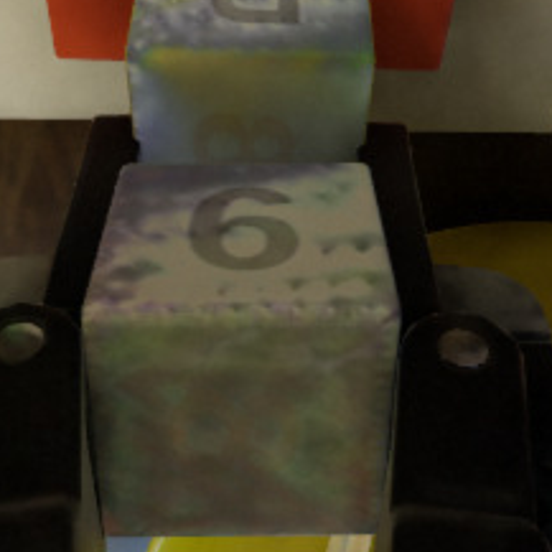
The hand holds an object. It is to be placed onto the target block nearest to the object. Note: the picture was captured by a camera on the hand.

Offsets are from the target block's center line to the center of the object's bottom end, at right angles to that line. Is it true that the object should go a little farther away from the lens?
No
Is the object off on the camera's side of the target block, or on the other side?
the other side
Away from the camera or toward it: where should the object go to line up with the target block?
Toward it
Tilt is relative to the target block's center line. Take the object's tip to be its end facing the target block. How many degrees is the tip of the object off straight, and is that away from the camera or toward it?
17°, away from the camera
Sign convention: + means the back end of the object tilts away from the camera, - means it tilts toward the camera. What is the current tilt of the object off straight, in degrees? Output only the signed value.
-17
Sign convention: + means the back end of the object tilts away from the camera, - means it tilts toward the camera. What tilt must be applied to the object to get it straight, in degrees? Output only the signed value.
+17
